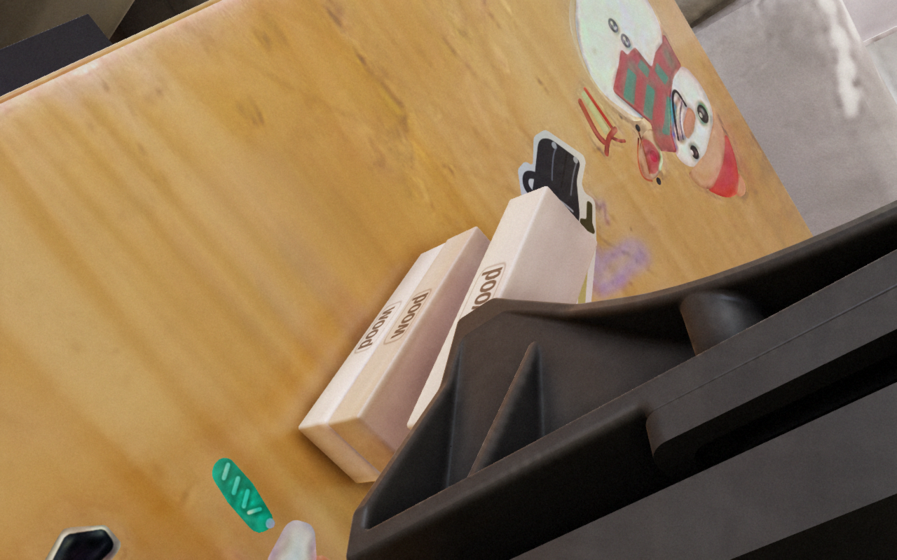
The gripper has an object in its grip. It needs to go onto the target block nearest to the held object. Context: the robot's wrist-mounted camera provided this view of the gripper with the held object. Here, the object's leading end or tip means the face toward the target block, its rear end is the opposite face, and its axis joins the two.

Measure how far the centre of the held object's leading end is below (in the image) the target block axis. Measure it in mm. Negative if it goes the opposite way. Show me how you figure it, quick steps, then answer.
Leading end at (492, 328), target block at (452, 340)
Gap along the axis ≈ 16.2 mm
Pushed straight on, it lands at (452, 341)
Its miss has a component of 1.4 px down in the image
Scale that way ≈ 3.57 px/mm
Offset = 1.4 / 3.57 = 0.4 mm
So: 0.4
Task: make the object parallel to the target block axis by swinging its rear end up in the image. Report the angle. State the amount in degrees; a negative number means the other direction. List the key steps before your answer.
Leading end at (492, 328)
10 mm back along its center line: (519, 322)
If it were straight, that would be at (519, 320)
The difference has a component of 2.5 px down in the image
At about 3.93 px/mm, that's 2.5 / 3.93 = 0.6 mm
Its rear end leans asin(0.6 / 10) = 3° that way, so its leading end points up in the image
So: 3
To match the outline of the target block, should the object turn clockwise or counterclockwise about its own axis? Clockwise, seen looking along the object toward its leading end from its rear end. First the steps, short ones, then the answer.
Across its leading end, its midline runs from (462, 300) to (520, 355)
Matched to the target block, that would run from (464, 296) to (518, 359)
So it's rolled about 7° counterclockwise
So: clockwise
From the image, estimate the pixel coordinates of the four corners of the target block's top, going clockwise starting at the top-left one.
(477, 223), (527, 280), (422, 480), (354, 417)
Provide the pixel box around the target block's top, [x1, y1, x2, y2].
[354, 223, 527, 480]
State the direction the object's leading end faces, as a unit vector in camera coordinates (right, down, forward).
[-0.66, 0.20, 0.72]
